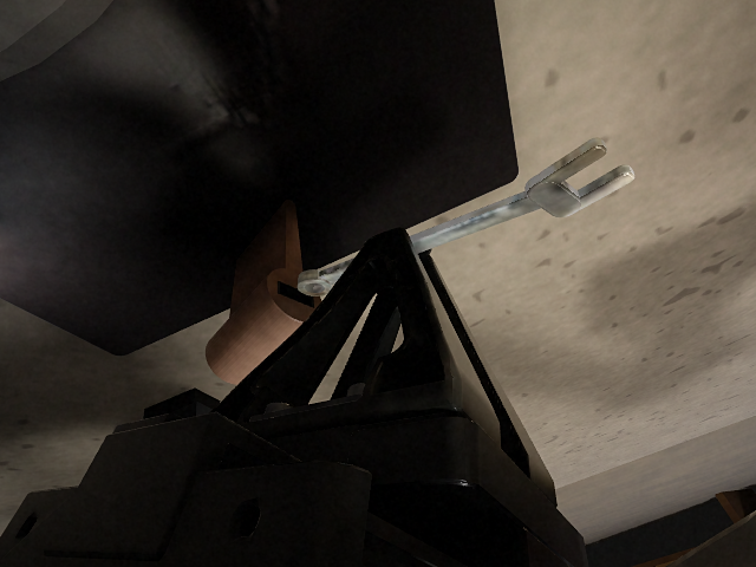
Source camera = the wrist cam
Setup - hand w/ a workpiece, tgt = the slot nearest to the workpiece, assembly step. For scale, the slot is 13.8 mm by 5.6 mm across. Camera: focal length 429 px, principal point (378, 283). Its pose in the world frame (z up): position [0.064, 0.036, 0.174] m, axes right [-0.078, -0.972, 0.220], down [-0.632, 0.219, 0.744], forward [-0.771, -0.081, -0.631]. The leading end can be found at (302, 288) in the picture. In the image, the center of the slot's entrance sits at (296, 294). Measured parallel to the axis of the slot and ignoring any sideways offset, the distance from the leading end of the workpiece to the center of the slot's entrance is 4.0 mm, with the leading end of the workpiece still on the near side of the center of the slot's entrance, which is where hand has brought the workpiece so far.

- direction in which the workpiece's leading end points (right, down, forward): [-0.83, 0.29, 0.48]
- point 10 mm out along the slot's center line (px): (311, 278)
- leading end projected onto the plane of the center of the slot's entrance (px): (296, 294)
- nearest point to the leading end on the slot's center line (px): (302, 288)
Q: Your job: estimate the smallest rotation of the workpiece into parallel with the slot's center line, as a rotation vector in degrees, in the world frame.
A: [12, 11, 12]
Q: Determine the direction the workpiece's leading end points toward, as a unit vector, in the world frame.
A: [-0.49, 0.83, -0.27]
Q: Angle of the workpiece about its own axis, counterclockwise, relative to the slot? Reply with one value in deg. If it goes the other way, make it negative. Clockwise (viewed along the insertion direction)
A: 3.9
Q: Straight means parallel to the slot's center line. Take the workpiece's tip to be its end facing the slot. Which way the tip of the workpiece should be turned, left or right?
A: It should be turned to the right.
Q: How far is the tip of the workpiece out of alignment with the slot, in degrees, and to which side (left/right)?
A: 19.4 degrees, left
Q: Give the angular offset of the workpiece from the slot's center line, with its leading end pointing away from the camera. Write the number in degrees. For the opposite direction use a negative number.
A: 5.4
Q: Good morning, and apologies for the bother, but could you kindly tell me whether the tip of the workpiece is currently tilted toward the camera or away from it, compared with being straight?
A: Away
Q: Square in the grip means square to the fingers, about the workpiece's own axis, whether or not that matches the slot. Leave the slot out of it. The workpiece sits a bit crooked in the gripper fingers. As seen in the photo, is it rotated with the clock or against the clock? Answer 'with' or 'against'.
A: against
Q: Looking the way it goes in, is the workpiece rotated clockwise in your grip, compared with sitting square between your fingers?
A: No
